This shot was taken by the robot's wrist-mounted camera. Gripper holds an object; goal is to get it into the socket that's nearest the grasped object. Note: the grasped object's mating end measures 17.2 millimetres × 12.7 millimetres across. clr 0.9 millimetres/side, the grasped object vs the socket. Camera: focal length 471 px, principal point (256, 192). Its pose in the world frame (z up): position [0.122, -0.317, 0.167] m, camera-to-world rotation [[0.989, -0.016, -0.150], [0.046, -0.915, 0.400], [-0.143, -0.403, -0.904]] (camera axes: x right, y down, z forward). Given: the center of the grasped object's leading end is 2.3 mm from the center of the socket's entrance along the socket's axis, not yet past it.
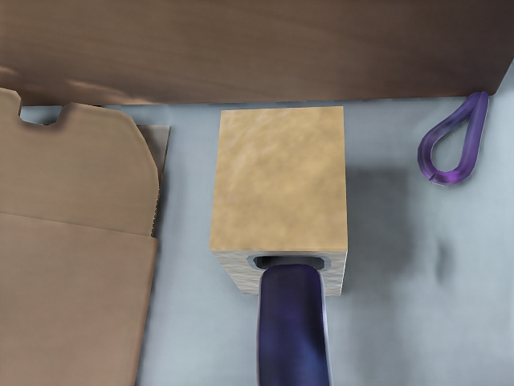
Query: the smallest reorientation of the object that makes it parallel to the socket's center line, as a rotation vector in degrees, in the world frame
[7, 0, -4]
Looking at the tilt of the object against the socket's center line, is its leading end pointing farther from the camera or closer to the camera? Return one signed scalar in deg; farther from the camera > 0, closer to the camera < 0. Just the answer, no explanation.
+7
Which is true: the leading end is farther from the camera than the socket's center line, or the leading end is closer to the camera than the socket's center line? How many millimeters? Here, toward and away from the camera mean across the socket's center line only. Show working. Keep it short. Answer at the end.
Leading end at (290, 268), socket at (289, 263)
Gap along the axis ≈ 2.3 mm
Pushed straight in, it lands at (290, 260)
Its miss has a component of 3.3 px closer to the camera
Scale that way ≈ 1.0 px/mm
Offset = 3.3 / 1.0 = 3.3 mm
Answer: 3.3 mm closer
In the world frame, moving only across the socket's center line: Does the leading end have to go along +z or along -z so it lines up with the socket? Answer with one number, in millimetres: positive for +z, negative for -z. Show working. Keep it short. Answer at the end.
Move right ≈ -0.4 mm, along [1.00, 0.00, -0.08]
Move farther from the camera ≈ 3.3 mm, along [-0.08, 0.00, -1.00]
z: -0.4 × -0.08 + 3.3 × -1.0 = -3.3 mm
Answer: -3.3
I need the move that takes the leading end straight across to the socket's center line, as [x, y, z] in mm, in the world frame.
[-0.7, 0.0, -3.3]
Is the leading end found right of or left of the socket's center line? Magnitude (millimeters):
0.4 mm right
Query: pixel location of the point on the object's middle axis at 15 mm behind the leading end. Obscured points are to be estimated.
(293, 325)
